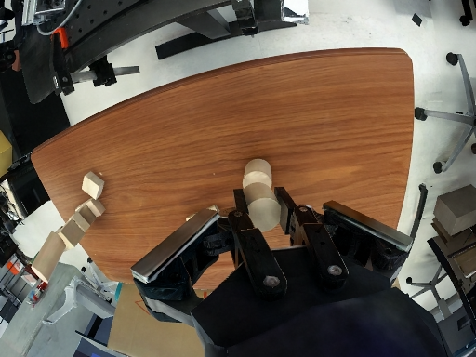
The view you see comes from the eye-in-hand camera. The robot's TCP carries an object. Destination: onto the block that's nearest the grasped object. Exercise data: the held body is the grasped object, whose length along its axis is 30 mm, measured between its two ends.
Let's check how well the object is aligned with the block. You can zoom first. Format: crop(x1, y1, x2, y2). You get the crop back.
crop(210, 140, 310, 240)
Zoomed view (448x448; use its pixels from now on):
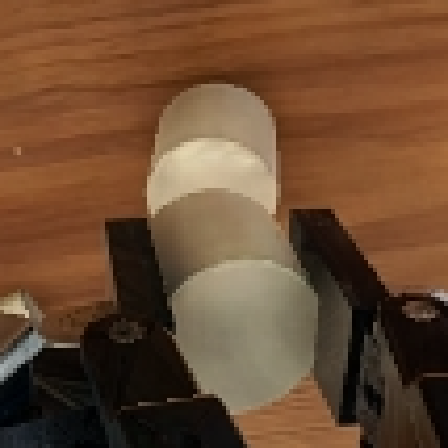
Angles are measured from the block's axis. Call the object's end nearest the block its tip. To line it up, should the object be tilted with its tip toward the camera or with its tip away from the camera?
Tilt it 9° with its tip toward the camera.
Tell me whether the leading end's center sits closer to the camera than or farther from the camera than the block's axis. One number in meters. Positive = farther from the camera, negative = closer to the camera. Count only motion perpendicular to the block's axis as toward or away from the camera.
-0.005
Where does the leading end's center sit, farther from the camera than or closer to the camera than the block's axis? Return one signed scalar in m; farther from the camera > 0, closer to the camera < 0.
-0.005
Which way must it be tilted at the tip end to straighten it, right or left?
right
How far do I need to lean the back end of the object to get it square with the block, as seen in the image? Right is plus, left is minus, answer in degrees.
-11°
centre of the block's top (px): (211, 198)
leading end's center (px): (208, 259)
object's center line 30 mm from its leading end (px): (239, 340)
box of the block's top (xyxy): [146, 138, 278, 253]
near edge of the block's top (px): (215, 138)
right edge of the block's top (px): (278, 202)
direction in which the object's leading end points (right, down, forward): [-0.09, -0.34, 0.93]
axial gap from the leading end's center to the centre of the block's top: 0.031 m
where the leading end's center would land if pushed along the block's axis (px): (213, 176)
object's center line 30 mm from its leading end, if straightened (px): (201, 364)
